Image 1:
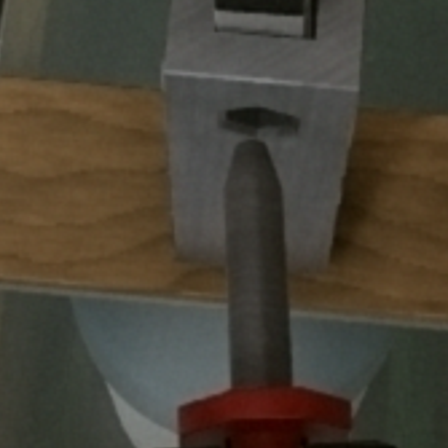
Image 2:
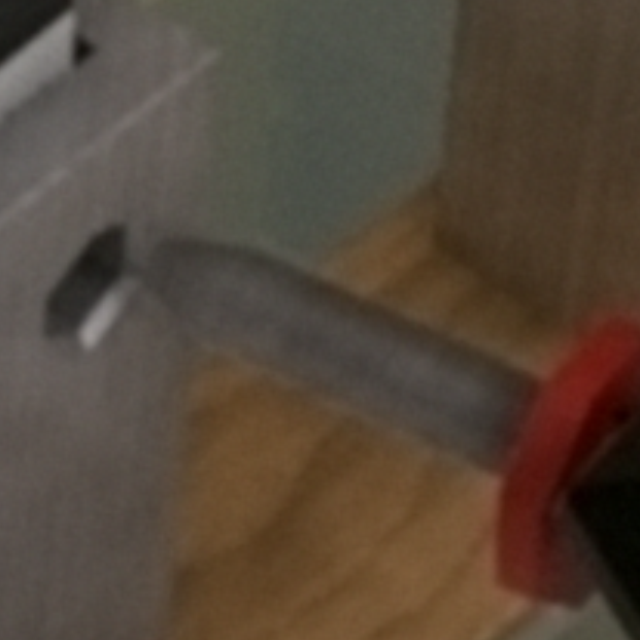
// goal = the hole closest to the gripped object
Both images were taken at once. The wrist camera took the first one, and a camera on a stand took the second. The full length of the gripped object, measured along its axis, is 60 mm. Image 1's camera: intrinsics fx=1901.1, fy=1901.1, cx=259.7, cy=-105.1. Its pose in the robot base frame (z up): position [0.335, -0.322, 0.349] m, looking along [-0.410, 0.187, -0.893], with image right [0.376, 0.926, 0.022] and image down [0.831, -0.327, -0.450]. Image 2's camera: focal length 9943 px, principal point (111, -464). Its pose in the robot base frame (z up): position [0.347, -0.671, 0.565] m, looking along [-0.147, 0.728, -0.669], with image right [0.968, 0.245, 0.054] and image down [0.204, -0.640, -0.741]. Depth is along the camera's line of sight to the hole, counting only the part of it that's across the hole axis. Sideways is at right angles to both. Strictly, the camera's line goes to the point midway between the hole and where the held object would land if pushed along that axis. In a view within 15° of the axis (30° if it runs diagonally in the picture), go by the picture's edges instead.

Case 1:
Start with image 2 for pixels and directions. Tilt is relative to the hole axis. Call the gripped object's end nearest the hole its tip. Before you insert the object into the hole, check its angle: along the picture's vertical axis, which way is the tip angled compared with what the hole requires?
Down
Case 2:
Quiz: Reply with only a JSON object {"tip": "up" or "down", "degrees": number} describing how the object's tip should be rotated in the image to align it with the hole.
{"tip": "up", "degrees": 9}
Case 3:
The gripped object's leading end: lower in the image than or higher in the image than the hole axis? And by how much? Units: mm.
3.2 mm higher
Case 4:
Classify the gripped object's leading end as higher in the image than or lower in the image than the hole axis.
Higher
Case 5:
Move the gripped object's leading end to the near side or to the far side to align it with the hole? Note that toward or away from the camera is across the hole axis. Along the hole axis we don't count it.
Far side
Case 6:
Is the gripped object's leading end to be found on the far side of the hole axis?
No
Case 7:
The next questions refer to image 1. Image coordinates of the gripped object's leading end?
(250, 144)
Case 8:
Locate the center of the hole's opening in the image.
(258, 122)
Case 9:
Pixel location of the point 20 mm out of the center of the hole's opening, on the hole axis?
(241, 310)
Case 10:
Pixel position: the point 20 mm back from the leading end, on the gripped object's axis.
(259, 338)
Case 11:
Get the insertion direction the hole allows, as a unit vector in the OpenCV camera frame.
[0.09, -0.89, 0.45]
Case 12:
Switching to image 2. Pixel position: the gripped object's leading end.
(155, 262)
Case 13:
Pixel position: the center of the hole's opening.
(92, 289)
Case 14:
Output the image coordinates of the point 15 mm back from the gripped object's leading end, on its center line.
(384, 366)
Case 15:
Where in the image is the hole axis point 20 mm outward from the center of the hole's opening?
(364, 473)
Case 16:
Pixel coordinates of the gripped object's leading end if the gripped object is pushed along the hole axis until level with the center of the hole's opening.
(92, 219)
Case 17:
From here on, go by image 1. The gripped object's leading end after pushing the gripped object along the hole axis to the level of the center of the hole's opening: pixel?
(254, 101)
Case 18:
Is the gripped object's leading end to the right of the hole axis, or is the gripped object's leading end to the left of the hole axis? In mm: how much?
0.6 mm left
